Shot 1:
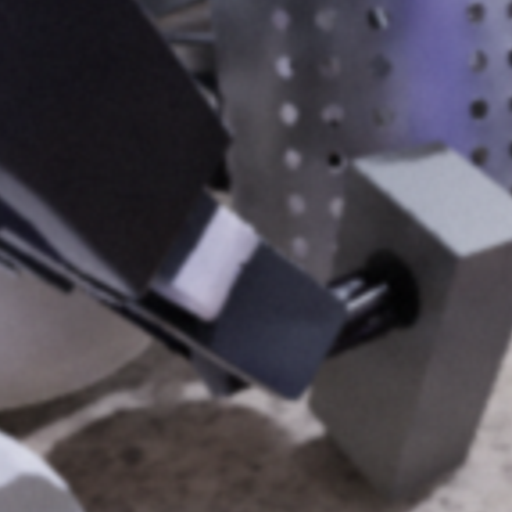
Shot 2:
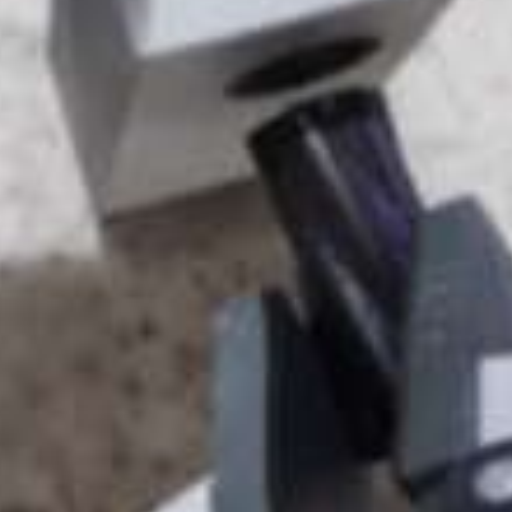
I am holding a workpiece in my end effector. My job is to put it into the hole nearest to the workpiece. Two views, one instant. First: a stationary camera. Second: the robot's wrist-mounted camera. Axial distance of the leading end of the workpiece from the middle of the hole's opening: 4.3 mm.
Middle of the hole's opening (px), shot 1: (391, 289)
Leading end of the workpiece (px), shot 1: (374, 302)
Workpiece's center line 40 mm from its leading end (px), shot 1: (209, 361)
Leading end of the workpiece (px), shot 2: (312, 109)
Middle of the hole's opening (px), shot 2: (303, 68)
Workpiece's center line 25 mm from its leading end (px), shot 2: (385, 316)
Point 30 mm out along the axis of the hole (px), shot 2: (392, 319)
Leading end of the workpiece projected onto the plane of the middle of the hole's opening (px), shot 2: (300, 74)
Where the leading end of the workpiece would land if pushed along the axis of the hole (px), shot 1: (389, 297)

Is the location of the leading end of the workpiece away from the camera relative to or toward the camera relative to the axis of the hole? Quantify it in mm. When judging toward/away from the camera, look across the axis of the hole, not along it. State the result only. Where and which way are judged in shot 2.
Away, 2 mm

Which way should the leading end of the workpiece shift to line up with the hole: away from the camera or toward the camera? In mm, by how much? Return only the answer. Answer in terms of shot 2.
Toward, 2 mm

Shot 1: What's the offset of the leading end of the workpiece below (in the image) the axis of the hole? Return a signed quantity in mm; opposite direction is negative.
1
